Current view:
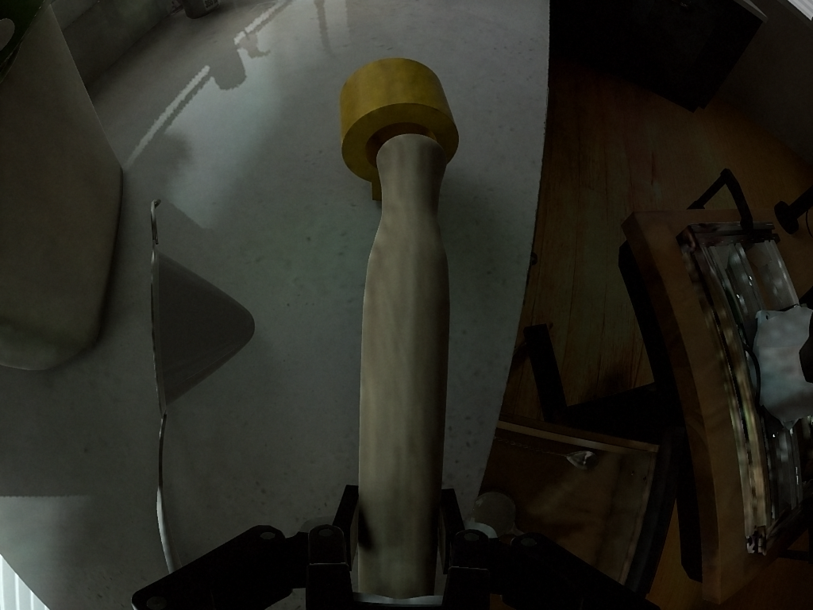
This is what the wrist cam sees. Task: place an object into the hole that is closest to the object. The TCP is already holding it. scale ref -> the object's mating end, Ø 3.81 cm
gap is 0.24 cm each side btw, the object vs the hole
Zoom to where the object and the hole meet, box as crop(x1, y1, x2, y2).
crop(230, 0, 620, 390)
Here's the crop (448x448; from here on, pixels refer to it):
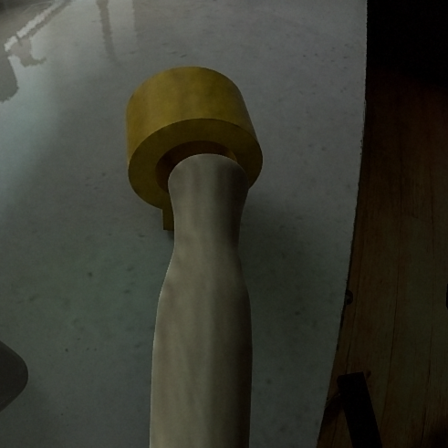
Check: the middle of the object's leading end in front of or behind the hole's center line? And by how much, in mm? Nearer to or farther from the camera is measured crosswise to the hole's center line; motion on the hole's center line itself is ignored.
In front, 9.3 mm
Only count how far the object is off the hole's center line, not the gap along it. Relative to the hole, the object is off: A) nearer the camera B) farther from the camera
A
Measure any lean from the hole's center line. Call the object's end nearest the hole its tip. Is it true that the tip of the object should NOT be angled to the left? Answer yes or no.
no
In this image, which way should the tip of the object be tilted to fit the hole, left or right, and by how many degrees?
Left, 10 degrees
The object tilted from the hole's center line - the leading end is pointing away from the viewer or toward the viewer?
Toward
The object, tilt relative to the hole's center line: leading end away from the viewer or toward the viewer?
Toward
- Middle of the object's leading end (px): (208, 175)
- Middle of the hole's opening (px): (196, 171)
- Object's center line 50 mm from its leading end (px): (205, 266)
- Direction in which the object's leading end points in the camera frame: [0.03, -0.96, 0.28]
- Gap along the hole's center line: 13.6 mm
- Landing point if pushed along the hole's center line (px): (204, 156)
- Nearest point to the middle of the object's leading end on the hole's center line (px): (200, 190)
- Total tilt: 11 degrees
